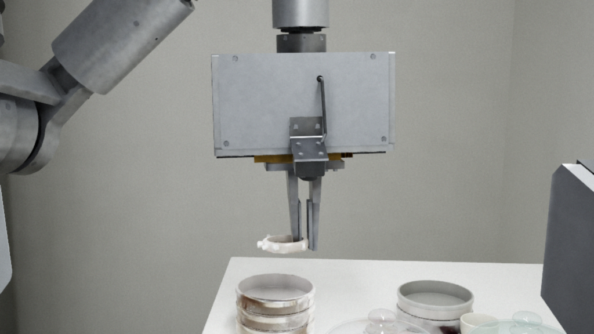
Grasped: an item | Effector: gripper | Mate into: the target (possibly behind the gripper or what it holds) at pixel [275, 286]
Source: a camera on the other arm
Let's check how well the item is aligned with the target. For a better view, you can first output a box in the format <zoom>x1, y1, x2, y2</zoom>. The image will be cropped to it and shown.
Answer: <zoom>210, 164, 380, 334</zoom>
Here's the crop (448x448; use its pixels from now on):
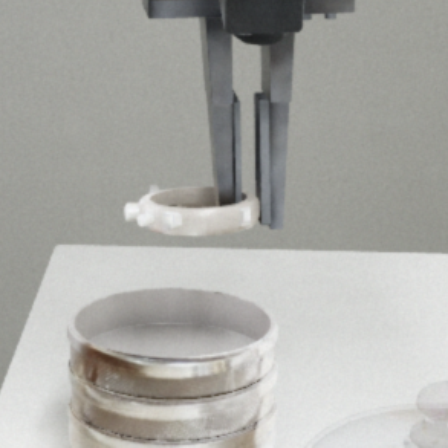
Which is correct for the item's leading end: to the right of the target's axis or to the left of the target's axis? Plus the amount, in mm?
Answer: 8.2 mm right
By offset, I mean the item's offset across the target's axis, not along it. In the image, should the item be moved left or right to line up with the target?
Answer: Left
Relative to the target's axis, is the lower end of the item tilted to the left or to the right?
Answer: right
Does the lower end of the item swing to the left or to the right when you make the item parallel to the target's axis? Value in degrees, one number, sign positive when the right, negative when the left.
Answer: -2
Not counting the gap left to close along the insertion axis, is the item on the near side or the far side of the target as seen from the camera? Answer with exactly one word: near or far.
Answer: far
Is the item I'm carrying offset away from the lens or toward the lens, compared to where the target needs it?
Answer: It's offset away from the lens.
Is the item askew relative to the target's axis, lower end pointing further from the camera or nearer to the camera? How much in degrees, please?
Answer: 4° nearer
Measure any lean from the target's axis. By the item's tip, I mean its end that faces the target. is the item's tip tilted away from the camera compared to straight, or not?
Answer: no
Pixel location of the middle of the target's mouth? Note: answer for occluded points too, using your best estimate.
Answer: (172, 321)
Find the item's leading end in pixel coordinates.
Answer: (199, 224)
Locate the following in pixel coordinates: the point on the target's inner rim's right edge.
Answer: (271, 322)
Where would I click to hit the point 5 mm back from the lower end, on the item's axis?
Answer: (198, 209)
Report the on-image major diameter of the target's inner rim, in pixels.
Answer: 196
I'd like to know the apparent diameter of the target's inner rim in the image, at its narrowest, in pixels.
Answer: 68
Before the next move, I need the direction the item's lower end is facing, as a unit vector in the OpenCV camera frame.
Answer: [0.02, 0.99, 0.10]
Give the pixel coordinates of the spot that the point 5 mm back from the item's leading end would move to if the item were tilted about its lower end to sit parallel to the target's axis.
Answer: (199, 209)
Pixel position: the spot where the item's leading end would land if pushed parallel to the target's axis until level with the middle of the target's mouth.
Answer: (197, 307)
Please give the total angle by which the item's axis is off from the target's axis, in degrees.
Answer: 5
